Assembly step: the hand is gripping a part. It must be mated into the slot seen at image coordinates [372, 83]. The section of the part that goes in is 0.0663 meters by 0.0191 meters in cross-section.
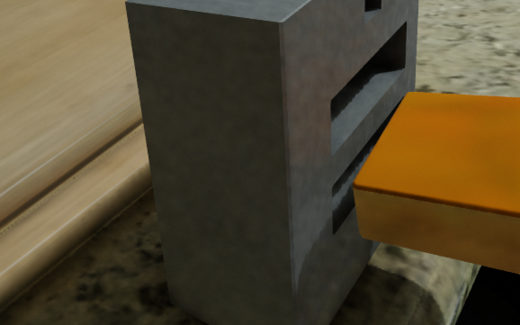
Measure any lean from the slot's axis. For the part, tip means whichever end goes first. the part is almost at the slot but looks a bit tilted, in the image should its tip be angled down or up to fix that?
its tip should be angled up.

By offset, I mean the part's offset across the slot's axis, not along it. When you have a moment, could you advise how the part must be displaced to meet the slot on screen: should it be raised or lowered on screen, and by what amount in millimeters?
Raised, 23.6 mm
